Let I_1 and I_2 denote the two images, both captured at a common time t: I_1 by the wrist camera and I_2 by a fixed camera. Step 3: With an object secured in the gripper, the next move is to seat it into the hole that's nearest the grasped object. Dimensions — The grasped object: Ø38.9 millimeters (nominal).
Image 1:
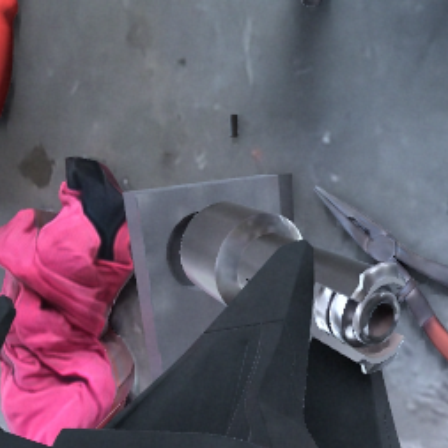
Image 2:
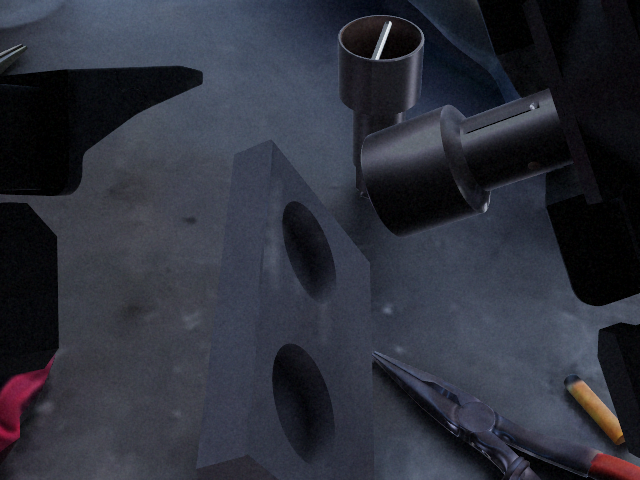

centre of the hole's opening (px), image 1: (203, 251)
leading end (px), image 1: (223, 247)
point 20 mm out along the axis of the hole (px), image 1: (224, 256)
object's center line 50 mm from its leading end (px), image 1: (294, 280)
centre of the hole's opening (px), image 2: (310, 252)
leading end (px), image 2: (387, 185)
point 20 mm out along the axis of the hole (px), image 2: (357, 235)
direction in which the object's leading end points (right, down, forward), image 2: [-0.84, 0.28, 0.47]
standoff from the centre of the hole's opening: 37 mm
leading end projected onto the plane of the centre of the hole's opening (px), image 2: (297, 219)
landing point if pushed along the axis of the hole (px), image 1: (183, 238)

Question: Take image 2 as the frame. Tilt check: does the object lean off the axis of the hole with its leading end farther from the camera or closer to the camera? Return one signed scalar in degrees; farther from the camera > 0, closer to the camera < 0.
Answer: +6

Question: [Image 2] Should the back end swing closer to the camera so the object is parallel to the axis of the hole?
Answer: no

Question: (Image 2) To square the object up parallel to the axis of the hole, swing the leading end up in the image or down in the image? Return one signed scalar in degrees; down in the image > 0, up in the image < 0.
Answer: +1

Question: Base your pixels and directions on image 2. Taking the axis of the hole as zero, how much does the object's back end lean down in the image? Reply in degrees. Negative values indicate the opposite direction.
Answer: +1

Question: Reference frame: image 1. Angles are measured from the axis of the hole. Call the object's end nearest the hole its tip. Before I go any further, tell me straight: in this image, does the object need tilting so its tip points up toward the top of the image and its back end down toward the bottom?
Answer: No
